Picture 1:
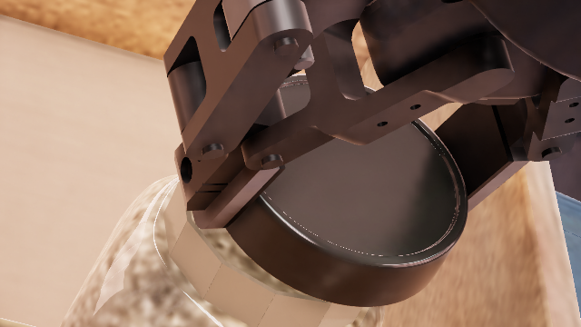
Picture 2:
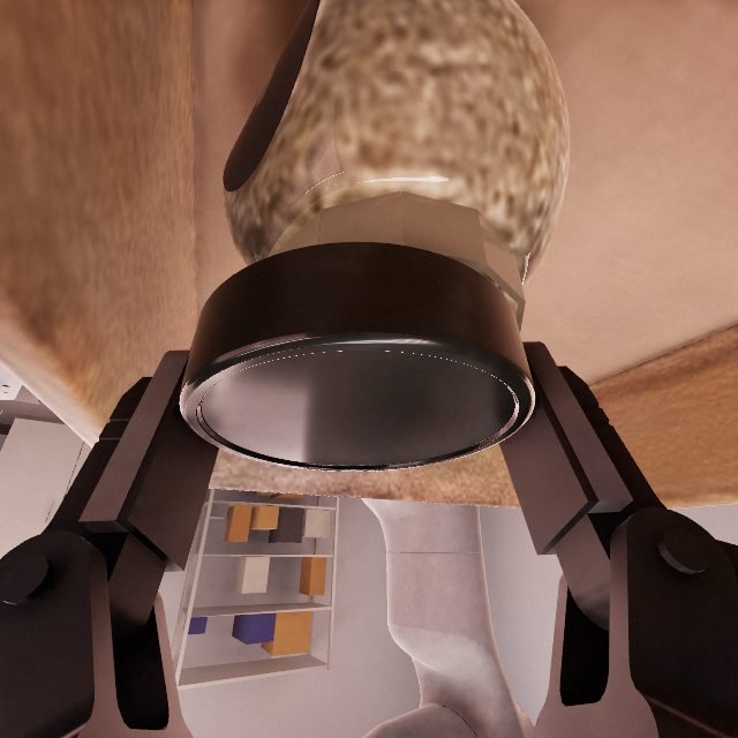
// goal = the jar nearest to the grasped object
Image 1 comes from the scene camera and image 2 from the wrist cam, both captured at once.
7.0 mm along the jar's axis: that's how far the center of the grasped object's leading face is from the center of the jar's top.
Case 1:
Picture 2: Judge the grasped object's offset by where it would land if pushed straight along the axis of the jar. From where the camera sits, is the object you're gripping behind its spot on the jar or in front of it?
In front

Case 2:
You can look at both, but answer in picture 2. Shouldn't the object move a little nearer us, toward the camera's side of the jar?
No

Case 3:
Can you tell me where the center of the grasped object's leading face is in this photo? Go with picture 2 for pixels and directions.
[359, 358]

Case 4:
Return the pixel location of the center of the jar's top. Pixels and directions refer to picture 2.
[393, 339]

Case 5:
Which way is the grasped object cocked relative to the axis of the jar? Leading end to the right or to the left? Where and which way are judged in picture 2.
left

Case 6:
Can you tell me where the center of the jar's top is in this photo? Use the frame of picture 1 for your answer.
[286, 217]

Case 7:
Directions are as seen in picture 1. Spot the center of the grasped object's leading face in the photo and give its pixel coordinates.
[327, 207]

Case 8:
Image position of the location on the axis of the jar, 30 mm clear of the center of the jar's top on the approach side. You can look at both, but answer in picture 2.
[396, 468]

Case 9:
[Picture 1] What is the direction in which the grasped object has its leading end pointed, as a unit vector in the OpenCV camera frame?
[-0.36, 0.66, 0.65]

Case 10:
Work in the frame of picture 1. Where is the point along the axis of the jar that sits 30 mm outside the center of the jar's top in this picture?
[331, 134]

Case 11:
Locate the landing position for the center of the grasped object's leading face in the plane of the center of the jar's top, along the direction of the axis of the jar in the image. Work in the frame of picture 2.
[359, 331]

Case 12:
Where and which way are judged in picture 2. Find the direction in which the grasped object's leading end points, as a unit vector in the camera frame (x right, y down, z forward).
[-0.02, -0.87, 0.49]

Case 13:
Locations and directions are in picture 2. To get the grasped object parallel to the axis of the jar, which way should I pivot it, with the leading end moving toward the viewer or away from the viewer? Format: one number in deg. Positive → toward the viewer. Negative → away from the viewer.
+3

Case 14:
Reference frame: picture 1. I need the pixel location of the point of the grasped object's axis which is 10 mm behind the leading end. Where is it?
[342, 182]

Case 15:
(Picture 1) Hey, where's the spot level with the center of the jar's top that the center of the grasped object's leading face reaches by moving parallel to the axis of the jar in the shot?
[317, 226]

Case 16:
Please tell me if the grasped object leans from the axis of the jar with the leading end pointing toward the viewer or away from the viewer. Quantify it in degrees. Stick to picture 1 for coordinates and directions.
4° away

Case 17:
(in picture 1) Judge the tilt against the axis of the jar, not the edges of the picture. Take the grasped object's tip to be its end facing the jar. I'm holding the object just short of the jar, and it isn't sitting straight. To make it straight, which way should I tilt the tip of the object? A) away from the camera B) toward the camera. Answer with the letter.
B
